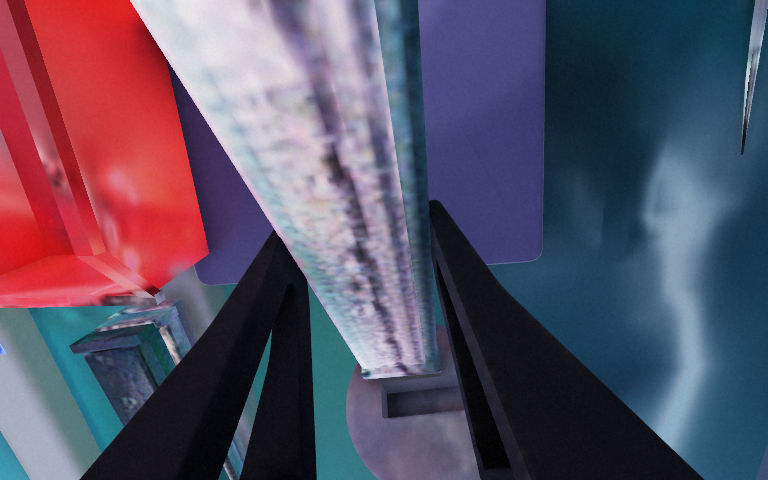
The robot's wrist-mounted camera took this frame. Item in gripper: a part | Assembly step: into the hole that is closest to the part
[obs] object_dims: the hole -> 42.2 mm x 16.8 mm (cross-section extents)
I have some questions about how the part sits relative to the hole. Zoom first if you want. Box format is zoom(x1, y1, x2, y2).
zoom(170, 70, 580, 480)
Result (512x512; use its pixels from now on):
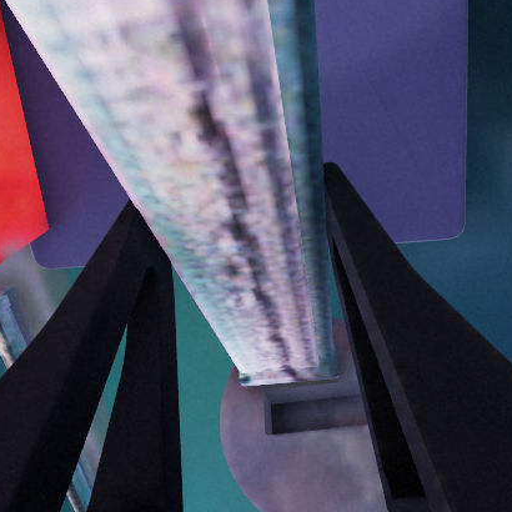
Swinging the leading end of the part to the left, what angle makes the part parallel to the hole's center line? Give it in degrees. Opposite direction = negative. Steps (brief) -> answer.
Leading end at [288, 365]
50 mm back along its center line: [271, 313]
If it were straight, that would be at [267, 306]
The difference has a component of 2.4 px to the right
At about 3.11 px/mm, that's 2.4 / 3.11 = 0.8 mm
Its tail end leans asin(0.8 / 50) = 1° that way, so its leading end points to the left
Answer: -1
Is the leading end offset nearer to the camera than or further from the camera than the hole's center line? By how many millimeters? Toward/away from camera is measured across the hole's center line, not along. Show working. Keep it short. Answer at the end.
Leading end at [288, 365], hole at [315, 406]
Gap along the axis ≈ 7.4 mm
Pushed straight in, it lands at [291, 371]
Its miss has a component of 41.3 px further from the camera
Scale that way ≈ 2.5 px/mm
Offset = 41.3 / 2.5 = 16.5 mm
Answer: 16.5 mm further
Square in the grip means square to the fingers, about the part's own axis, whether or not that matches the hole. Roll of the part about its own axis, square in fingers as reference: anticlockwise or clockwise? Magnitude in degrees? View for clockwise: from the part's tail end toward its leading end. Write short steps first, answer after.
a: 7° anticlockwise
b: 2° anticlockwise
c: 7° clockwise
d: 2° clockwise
Across its leading end, its midline runs from [242, 369] to [336, 361]
Square in the fingers, that would run from [242, 371] to [336, 359]
So it's rolled about 2° clockwise
Answer: d
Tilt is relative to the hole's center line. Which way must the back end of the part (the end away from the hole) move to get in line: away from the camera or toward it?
Away from the camera
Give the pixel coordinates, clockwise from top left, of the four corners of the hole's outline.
[263, 391], [364, 379], [373, 424], [265, 435]
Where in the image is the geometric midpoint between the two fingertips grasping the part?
[237, 192]
